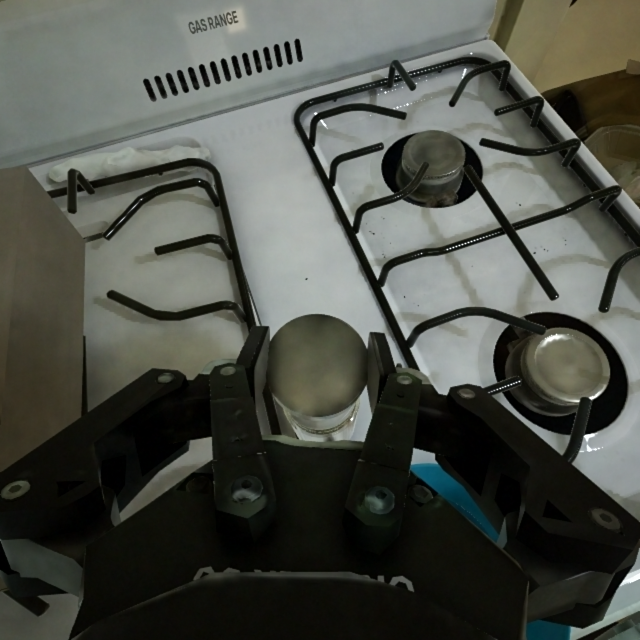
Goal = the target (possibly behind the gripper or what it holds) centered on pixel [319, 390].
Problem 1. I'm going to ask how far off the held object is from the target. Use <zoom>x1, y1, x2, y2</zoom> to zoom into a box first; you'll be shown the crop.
<zoom>230, 270, 410, 450</zoom>
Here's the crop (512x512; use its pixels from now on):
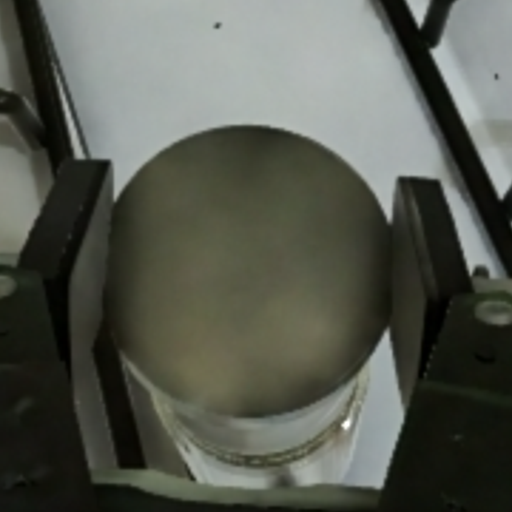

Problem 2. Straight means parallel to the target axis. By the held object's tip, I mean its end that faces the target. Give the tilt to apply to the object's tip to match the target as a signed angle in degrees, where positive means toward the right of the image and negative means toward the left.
+4.4°

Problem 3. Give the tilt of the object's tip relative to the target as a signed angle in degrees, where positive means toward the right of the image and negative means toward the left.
-4.4°

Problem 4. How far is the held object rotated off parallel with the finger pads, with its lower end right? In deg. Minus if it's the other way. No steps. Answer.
-1.0

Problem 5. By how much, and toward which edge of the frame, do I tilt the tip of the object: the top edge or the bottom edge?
3.6° toward the bottom edge

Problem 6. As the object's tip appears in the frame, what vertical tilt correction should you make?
Tip tilted down

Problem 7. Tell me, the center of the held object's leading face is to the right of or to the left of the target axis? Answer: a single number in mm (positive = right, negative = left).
-0.3

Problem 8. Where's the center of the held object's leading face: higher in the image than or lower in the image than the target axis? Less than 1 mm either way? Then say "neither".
higher

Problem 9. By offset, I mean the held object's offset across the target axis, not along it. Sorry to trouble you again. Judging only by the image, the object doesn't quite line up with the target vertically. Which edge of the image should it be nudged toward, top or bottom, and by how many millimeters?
Bottom, 1.6 mm
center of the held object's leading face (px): [245, 285]
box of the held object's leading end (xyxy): [104, 153, 385, 429]
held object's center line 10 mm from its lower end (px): [247, 269]
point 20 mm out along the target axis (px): [250, 311]
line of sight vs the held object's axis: 13.8°
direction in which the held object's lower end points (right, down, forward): [-0.04, 0.35, 0.93]
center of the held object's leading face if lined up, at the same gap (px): [247, 294]
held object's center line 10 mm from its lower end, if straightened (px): [242, 265]
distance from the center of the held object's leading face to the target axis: 1.6 mm
